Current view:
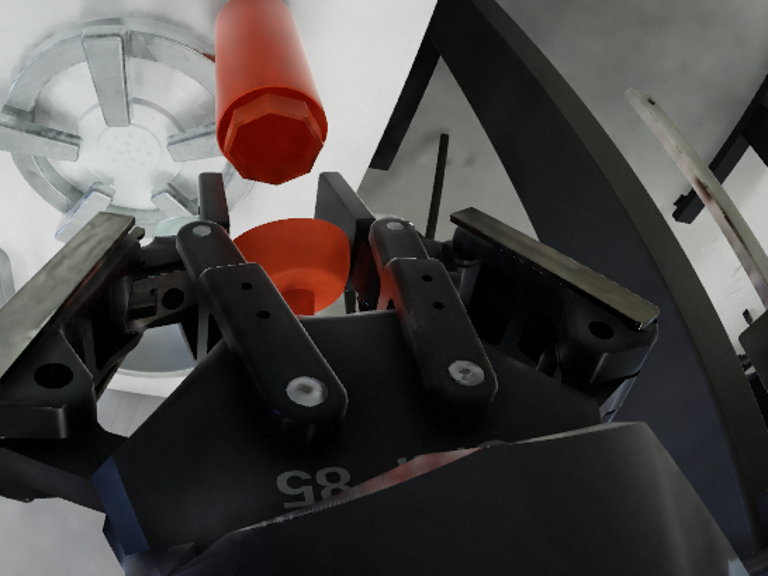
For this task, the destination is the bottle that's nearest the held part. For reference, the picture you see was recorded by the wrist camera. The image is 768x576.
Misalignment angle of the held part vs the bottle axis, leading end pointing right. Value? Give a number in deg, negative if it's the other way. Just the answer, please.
-5
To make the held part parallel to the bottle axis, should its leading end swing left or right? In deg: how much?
Right, 5 degrees
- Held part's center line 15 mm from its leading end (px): [292, 304]
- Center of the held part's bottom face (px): [284, 255]
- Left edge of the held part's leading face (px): [220, 264]
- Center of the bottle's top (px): [273, 149]
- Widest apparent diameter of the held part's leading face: 130 px
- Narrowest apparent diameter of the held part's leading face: 68 px
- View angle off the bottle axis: 40 degrees
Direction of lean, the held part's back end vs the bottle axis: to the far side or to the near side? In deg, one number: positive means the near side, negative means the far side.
-7
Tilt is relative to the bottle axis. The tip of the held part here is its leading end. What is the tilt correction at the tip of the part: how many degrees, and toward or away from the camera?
7° away from the camera
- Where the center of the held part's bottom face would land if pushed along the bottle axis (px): [280, 180]
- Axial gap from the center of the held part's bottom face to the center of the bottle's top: 30 mm
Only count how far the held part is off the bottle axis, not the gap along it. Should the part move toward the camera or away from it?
toward
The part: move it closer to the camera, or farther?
Closer
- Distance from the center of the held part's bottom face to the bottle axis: 13 mm
